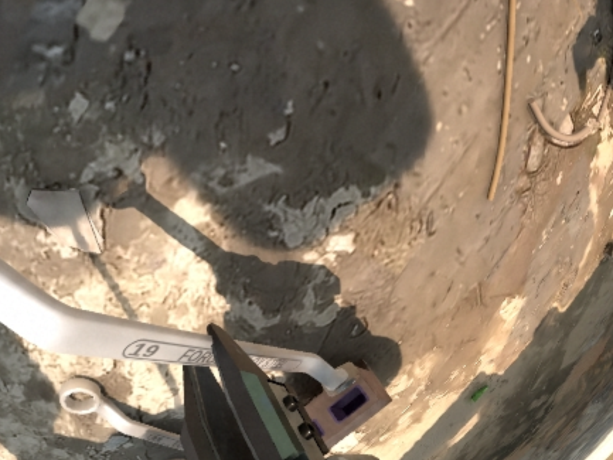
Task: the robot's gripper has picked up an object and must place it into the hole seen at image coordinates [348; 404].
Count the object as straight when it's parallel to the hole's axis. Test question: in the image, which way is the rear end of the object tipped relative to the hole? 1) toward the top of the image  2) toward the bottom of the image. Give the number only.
2

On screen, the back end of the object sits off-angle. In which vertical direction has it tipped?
Down

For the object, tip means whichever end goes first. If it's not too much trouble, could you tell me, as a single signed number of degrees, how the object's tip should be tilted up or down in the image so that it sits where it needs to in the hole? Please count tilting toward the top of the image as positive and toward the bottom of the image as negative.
-3.6°

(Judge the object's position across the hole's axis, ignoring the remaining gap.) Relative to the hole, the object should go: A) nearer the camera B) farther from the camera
B

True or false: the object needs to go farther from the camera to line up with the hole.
True

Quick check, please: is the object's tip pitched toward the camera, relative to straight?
No

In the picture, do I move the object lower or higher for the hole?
Move it lower in the picture.

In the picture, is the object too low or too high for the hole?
It's too high in the picture.
